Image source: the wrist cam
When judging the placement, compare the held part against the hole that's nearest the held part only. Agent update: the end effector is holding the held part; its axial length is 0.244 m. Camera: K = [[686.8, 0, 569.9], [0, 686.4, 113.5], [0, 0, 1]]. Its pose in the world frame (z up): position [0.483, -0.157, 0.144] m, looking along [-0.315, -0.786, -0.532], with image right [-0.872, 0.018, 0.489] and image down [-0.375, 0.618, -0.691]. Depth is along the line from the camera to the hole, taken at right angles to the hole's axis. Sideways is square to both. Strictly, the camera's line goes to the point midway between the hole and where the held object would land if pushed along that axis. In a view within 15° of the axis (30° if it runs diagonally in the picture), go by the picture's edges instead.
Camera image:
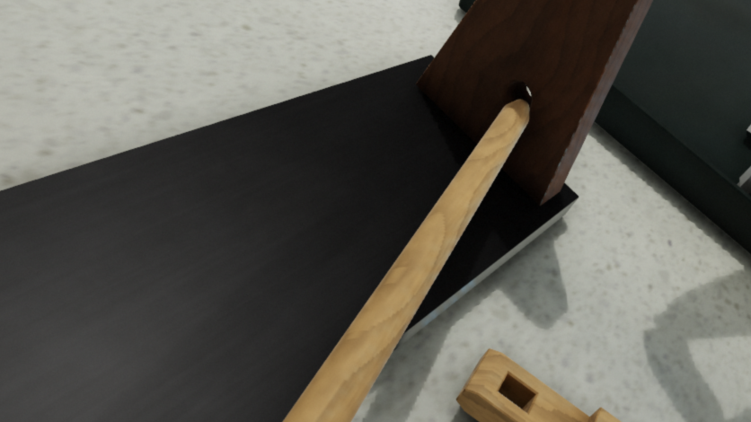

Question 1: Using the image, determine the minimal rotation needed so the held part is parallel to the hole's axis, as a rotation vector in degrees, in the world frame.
[-5, 4, -19]

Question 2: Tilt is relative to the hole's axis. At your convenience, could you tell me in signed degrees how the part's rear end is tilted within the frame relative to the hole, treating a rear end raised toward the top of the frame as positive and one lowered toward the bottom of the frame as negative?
-13.8°

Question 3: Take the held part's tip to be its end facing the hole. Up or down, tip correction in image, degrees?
Down 13.8°

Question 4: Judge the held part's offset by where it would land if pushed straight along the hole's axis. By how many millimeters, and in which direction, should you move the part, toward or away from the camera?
2.3 mm away from the camera

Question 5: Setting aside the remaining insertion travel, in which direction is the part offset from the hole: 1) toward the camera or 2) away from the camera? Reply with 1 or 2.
1

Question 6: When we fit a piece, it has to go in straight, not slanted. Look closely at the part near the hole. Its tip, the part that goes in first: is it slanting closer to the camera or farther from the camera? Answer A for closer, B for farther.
B

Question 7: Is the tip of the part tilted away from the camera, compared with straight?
Yes

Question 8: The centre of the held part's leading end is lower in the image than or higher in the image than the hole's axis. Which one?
Lower

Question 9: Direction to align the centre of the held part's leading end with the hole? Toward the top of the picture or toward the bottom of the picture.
Up

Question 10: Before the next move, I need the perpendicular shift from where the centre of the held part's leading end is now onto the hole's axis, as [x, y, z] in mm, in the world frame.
[3.1, -2.2, -0.7]

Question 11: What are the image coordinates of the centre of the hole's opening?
x=517, y=96

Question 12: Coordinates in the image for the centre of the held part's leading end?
x=520, y=107

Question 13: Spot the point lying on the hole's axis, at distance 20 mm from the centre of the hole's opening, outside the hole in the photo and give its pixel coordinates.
x=475, y=116

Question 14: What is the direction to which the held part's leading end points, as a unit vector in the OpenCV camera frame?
[0.19, -0.40, 0.89]

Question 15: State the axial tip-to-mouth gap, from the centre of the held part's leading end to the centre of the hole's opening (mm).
3.9

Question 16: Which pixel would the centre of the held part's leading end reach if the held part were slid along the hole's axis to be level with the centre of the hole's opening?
x=528, y=103

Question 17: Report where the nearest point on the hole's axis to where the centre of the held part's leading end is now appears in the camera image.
x=510, y=100

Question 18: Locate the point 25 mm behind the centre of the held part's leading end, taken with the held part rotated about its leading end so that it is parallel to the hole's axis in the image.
x=465, y=134

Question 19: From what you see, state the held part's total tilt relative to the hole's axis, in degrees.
19.5
